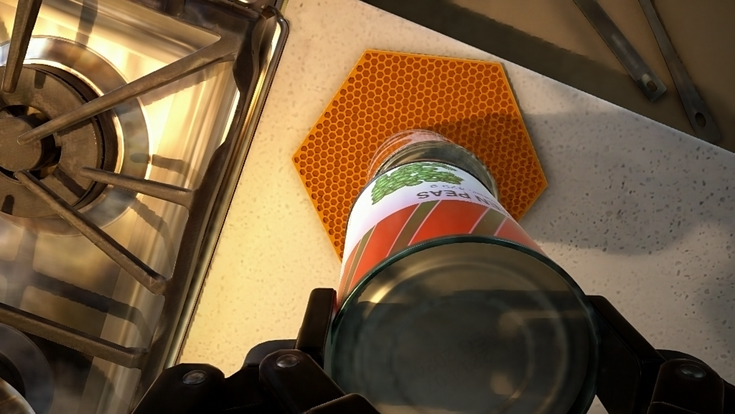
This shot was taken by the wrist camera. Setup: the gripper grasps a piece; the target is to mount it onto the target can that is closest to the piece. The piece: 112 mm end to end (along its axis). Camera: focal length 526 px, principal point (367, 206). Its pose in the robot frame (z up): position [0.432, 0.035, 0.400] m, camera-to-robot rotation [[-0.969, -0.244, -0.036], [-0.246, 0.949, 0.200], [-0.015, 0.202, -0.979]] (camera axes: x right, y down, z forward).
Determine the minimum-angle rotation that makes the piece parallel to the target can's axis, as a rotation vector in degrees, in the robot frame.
[3, 1, 0]

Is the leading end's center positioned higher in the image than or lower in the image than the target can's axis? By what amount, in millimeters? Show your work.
Leading end at (423, 236), target can at (431, 208)
Gap along the axis ≈ 36.9 mm
Pushed straight on, it lands at (417, 219)
Its miss has a component of 10.5 px down in the image
Scale that way ≈ 1.8 px/mm
Offset = 10.5 / 1.8 = 5.8 mm
Final answer: Lower, 5.8 mm

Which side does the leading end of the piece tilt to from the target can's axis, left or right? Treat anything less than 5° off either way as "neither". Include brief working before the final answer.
Leading end at (423, 236)
50 mm back along its center line: (436, 278)
If it were straight, that would be at (435, 270)
The difference has a component of 0.9 px right
At about 2.61 px/mm, that's 0.9 / 2.61 = 0.3 mm
Its tail end leans asin(0.3 / 50) = 0° that way
Final answer: neither

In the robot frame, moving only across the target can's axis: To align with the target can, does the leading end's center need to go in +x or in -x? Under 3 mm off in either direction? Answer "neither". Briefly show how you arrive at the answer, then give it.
Move right ≈ 7.6 mm, along [-0.97, -0.25, 0.00]
Move down in the image ≈ -5.8 mm, along [-0.25, 0.97, 0.00]
x: 7.6 × -0.97 + -5.8 × -0.25 = -5.9 mm
Final answer: -x

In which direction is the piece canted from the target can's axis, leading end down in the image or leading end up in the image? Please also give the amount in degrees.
Up, 4°

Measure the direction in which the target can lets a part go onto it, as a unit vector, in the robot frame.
[0.00, 0.00, -1.00]

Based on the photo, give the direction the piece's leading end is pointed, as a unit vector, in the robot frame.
[0.02, -0.06, -1.00]

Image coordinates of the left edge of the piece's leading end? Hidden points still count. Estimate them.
(345, 236)

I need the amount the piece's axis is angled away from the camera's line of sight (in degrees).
19°

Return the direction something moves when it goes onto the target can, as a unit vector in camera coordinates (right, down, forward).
[0.01, -0.20, 0.98]

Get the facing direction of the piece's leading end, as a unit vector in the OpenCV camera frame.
[0.01, -0.26, 0.96]
